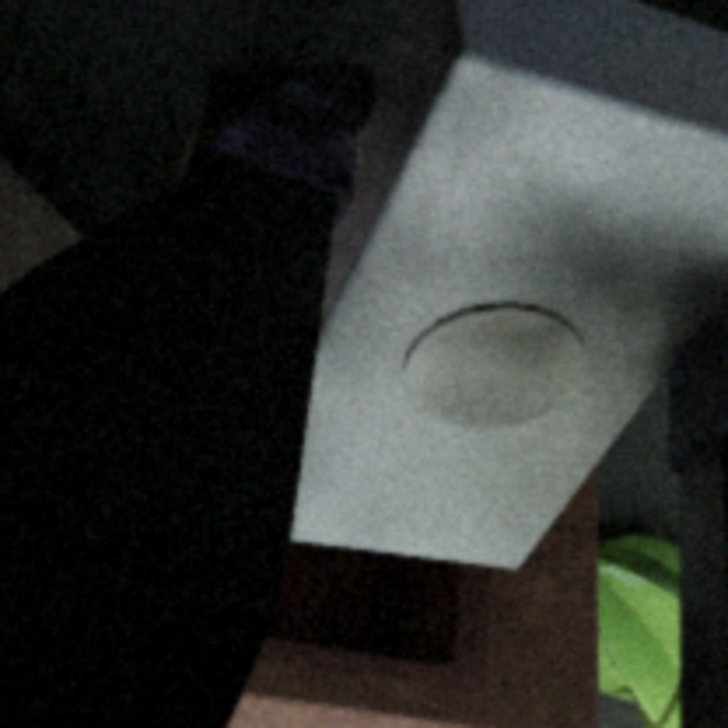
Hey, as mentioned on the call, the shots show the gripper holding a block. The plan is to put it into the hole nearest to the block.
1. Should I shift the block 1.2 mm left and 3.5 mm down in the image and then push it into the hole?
No. Tilt the block's tail end 11° down in the image, pivoting on its leading end. Turn it 4° clockwise, as seen from its tail end. Then make that move, and push it straight in.
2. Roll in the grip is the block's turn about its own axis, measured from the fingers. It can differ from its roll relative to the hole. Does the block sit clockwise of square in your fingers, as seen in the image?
No
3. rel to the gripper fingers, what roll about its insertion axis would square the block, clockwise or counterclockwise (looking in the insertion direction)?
clockwise
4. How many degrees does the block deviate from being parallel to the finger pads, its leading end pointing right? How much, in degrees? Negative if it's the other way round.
1
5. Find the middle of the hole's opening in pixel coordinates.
(321, 555)
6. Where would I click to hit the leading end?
(375, 481)
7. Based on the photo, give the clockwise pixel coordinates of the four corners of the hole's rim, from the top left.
(188, 441), (464, 502), (454, 668), (148, 617)
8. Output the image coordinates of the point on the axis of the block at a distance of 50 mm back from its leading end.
(536, 207)
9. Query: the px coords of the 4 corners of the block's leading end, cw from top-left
(231, 390), (500, 438), (519, 573), (221, 535)
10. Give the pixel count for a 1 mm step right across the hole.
7.2
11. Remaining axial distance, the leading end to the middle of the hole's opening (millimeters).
17.1 mm
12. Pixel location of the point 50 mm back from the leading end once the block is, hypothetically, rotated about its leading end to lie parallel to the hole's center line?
(542, 275)
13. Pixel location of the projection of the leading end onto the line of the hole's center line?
(362, 504)
